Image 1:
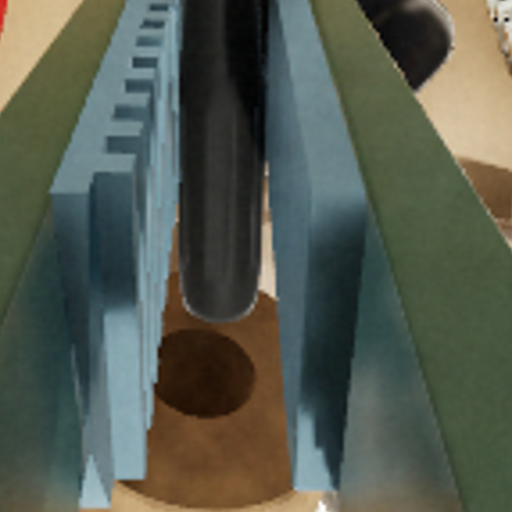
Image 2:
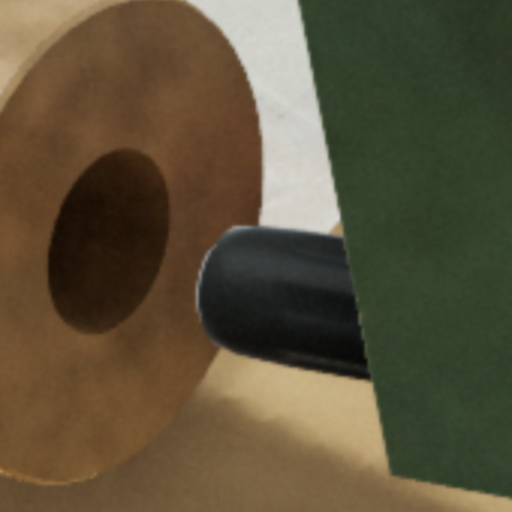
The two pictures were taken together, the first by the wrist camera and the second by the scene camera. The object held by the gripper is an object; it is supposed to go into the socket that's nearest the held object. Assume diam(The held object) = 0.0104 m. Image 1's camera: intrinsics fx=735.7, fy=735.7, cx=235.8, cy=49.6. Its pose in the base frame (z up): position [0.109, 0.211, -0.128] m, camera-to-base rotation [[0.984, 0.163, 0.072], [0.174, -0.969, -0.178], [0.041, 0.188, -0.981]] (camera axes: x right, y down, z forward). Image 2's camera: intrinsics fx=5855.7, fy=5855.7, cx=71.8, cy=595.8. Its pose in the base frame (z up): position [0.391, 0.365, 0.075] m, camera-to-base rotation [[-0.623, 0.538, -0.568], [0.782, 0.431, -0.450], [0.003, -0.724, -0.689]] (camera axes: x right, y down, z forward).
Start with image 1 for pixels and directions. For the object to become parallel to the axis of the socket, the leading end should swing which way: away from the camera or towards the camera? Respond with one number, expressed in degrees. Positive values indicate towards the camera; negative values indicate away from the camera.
1
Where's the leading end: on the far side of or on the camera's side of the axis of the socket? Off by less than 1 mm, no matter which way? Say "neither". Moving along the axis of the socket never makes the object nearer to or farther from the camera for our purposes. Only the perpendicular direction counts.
neither
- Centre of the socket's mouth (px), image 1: [201, 370]
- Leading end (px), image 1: [219, 302]
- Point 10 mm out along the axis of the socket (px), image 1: [214, 311]
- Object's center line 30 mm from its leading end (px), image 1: [220, 89]
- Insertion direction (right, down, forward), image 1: [-0.18, 0.91, 0.38]
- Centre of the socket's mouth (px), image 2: [109, 242]
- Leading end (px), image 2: [218, 284]
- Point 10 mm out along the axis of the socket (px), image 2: [210, 273]
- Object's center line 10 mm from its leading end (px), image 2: [334, 304]
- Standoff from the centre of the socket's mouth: 11.1 mm
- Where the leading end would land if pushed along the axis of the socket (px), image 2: [105, 250]
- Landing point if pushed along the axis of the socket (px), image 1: [205, 368]
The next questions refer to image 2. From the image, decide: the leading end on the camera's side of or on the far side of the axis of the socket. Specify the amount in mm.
Camera's side, 0.2 mm
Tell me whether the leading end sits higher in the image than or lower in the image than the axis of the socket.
Lower
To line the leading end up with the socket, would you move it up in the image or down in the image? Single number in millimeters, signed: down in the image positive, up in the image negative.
-0.7
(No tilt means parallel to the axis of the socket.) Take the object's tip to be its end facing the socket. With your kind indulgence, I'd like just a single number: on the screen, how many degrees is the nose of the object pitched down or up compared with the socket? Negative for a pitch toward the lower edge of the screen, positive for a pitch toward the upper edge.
-7°
